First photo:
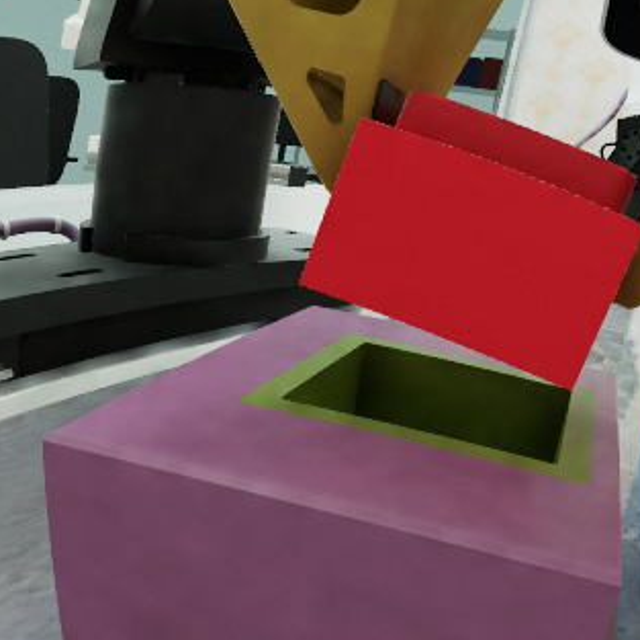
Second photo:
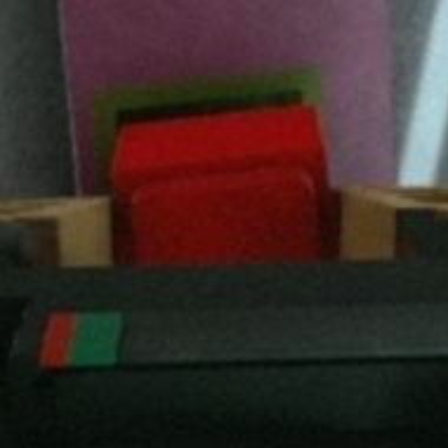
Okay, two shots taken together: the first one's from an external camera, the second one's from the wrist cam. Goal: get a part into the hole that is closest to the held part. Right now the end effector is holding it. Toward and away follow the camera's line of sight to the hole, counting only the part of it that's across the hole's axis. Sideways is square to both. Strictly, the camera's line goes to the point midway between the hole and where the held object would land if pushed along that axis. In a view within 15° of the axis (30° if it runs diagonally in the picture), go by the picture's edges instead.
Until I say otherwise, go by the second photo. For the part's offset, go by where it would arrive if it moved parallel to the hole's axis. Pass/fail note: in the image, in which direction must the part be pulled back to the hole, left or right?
Left

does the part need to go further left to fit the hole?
yes

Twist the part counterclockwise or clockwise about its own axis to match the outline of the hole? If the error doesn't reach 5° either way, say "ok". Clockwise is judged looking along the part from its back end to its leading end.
ok

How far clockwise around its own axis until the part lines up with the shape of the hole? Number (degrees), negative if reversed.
3

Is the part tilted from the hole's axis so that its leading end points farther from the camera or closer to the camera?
closer

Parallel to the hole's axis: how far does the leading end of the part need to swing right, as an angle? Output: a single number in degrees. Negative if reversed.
-11

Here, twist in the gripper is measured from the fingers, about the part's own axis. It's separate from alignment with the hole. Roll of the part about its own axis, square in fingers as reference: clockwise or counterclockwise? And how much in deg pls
6° counterclockwise
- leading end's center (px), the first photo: (452, 321)
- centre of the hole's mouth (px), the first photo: (444, 391)
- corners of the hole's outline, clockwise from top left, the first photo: (279, 398), (365, 341), (572, 390), (557, 465)
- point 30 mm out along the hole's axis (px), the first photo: (492, 161)
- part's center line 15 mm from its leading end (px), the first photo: (498, 211)
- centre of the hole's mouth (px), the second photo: (217, 190)
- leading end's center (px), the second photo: (229, 204)
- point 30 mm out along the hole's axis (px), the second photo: (247, 248)
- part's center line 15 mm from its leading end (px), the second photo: (230, 245)
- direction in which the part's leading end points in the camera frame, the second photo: [-0.05, -0.24, 0.97]
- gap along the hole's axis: 9.3 mm
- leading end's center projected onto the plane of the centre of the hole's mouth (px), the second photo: (221, 188)
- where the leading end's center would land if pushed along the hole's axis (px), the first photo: (438, 391)
